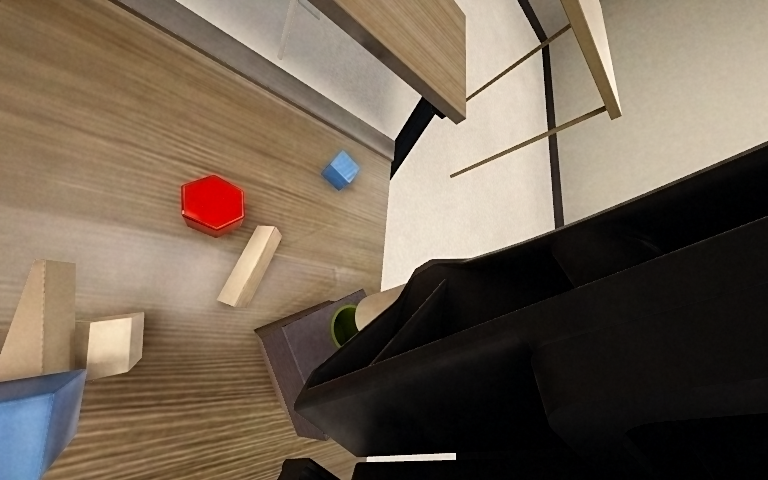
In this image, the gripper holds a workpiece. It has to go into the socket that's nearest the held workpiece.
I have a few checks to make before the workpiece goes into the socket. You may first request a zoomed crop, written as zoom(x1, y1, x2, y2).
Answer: zoom(300, 280, 400, 380)
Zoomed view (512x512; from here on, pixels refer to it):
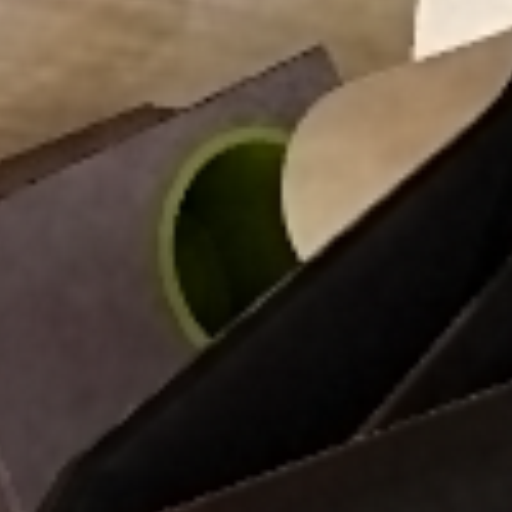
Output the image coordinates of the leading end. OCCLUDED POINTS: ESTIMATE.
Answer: (377, 189)
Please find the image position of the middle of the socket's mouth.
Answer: (268, 246)
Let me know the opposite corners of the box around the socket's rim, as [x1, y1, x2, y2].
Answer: [172, 140, 354, 364]
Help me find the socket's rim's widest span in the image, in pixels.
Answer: 224 px
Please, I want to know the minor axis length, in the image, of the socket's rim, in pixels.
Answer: 180 px
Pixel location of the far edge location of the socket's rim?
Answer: (347, 214)
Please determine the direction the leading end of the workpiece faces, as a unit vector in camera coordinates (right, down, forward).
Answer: [-0.55, 0.36, 0.75]
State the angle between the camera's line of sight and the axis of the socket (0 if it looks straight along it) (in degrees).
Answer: 35°
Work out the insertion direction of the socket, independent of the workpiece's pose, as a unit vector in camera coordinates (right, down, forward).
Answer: [-0.64, 0.46, 0.61]
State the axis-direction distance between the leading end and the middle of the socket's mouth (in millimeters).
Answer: 32.4 mm
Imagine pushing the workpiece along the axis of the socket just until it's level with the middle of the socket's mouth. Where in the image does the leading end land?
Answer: (248, 243)
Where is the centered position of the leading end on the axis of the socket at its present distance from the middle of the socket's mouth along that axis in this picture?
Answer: (398, 194)
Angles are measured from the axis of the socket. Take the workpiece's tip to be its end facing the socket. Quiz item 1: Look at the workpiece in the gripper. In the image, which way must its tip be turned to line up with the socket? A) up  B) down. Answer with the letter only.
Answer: B
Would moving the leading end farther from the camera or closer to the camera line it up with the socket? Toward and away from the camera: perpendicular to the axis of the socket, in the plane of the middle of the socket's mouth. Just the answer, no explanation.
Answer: farther
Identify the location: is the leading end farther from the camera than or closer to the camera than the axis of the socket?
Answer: closer
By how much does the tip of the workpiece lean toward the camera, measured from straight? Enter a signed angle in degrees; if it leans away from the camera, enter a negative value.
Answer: -10°
